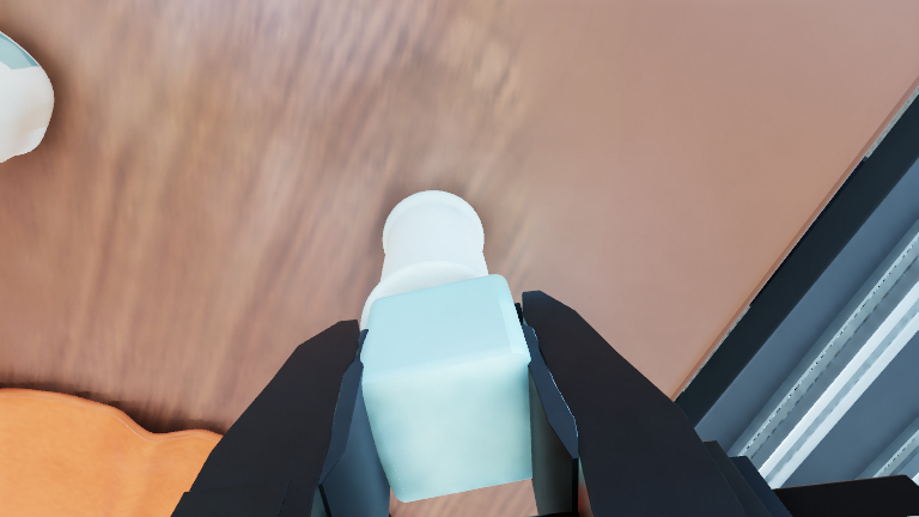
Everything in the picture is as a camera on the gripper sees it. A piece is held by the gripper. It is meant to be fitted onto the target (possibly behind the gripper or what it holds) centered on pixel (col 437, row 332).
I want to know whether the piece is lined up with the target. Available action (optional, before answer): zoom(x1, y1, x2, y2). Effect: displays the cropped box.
zoom(280, 180, 610, 510)
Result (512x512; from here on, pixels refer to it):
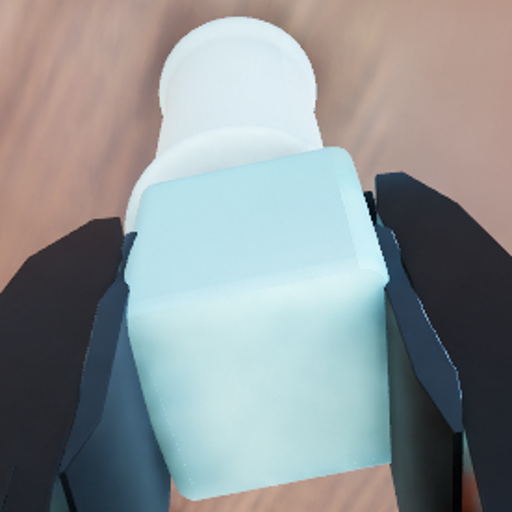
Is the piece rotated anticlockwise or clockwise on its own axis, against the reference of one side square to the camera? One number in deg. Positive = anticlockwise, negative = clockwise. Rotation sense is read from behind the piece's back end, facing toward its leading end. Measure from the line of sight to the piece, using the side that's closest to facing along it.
9
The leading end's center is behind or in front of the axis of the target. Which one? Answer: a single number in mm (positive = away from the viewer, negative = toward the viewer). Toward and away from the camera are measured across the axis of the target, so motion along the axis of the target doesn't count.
0
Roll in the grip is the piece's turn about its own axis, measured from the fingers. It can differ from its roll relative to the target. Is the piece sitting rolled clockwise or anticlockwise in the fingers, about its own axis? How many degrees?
anticlockwise, 6 deg
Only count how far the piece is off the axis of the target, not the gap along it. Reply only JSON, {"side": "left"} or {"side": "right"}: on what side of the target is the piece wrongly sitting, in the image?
{"side": "right"}
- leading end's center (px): (264, 245)
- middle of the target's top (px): (243, 236)
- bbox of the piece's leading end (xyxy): [138, 137, 377, 340]
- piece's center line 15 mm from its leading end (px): (269, 327)
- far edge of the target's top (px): (249, 330)
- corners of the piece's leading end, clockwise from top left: (138, 180), (346, 137), (377, 303), (191, 340)
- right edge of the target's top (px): (361, 228)
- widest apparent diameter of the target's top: 236 px
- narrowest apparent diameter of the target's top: 199 px
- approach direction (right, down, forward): [-0.06, -0.41, 0.91]
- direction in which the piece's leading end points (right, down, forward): [-0.06, -0.43, 0.90]
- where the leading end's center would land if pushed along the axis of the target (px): (263, 236)
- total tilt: 1 deg
